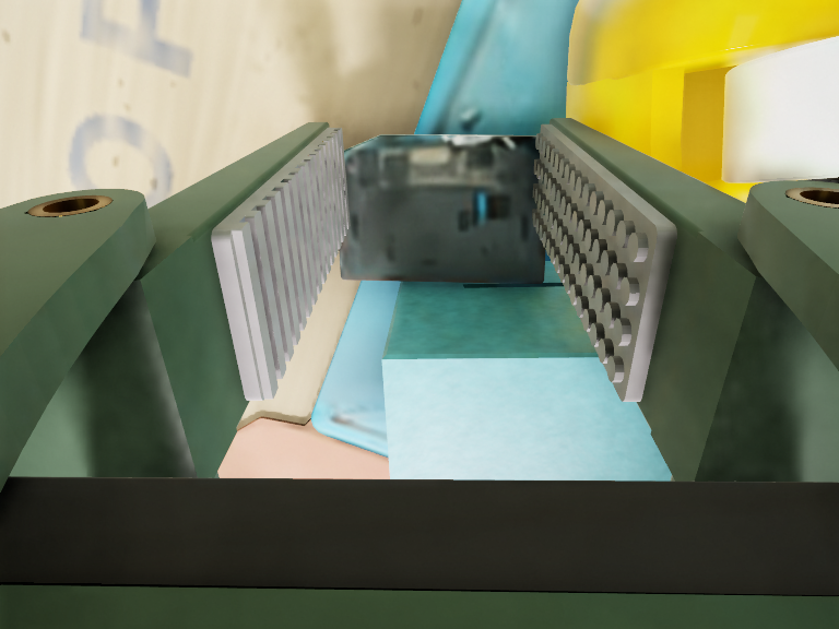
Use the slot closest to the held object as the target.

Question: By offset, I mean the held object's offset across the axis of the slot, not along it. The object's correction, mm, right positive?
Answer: 30.0 mm
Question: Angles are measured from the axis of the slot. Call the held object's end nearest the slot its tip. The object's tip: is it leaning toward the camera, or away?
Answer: toward
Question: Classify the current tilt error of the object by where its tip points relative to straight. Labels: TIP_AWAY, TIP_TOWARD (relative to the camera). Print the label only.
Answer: TIP_TOWARD
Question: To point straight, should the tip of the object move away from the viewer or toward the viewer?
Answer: away
